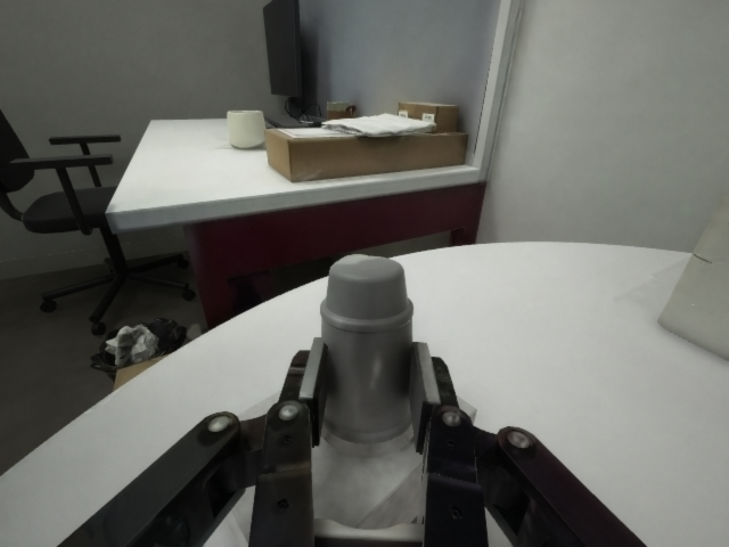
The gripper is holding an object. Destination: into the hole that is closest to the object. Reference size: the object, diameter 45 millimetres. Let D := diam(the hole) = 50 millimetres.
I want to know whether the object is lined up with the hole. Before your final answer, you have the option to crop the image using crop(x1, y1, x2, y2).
crop(230, 160, 570, 500)
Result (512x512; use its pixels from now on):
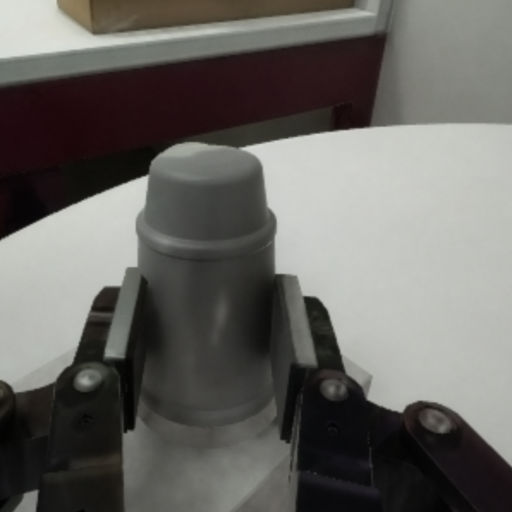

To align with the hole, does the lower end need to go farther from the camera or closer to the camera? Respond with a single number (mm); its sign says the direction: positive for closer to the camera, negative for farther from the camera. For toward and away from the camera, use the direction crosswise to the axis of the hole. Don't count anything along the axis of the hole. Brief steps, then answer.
Lower end at [206, 372], hole at [206, 373]
Gap along the axis ≈ 5.5 mm
Pushed straight in, it lands at [205, 384]
Its miss has a component of 11.1 px closer to the camera
Scale that way ≈ 2.67 px/mm
Offset = 11.1 / 2.67 = 4.2 mm
=> -4.2

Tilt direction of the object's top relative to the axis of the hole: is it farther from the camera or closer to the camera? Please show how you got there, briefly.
If it were straight, the object would be seen about 40° from end-on
It's seen about 49° from end-on
Its top leans 49 - 40 = 9° farther from the camera, so its lower end points closer to the camera
=> farther
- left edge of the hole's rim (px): [126, 370]
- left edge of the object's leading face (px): [132, 370]
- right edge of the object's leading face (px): [280, 374]
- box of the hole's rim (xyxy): [126, 316, 286, 448]
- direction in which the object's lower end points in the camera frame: [-0.01, 0.94, 0.33]
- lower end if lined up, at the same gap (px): [206, 361]
